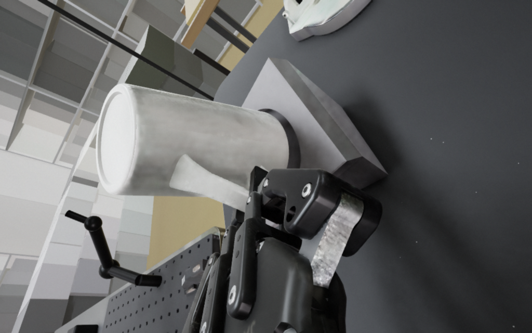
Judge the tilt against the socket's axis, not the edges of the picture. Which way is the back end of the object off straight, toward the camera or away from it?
Toward the camera, by 8°.
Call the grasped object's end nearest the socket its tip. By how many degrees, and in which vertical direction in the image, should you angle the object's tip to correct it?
12° up
